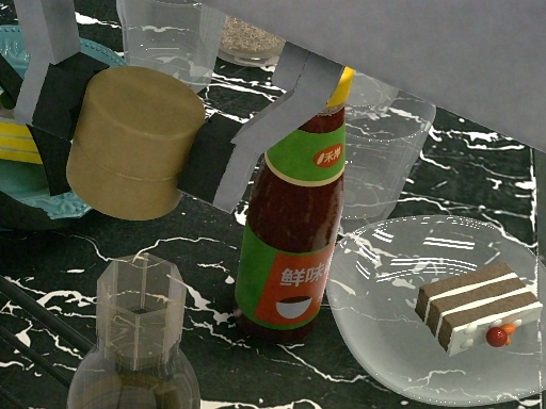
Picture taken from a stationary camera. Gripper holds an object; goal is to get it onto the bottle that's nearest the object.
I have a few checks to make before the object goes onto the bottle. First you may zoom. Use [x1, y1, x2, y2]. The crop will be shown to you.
[0, 50, 340, 390]
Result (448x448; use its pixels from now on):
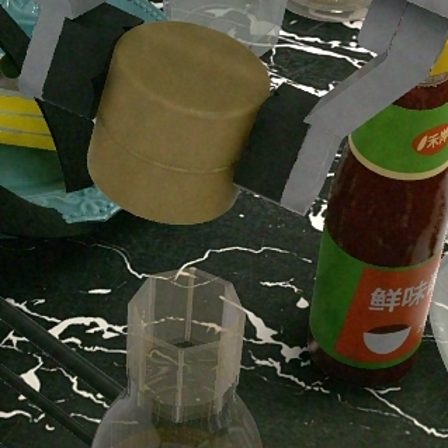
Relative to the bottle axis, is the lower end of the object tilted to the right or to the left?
left
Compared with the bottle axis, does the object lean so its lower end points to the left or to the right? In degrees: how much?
10° left
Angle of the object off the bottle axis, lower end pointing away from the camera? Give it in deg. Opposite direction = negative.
-5
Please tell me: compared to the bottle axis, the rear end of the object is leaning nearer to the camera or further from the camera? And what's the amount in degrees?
5° further
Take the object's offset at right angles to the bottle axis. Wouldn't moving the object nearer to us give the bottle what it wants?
Yes
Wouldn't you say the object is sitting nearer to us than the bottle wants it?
No
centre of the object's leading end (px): (163, 174)
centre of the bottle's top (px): (187, 309)
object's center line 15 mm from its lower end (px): (180, 112)
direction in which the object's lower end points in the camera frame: [-0.29, 0.75, 0.59]
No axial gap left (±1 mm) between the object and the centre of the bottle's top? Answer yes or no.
no
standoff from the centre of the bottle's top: 35.1 mm
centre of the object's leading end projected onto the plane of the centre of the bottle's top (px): (157, 297)
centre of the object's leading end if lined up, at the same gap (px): (195, 186)
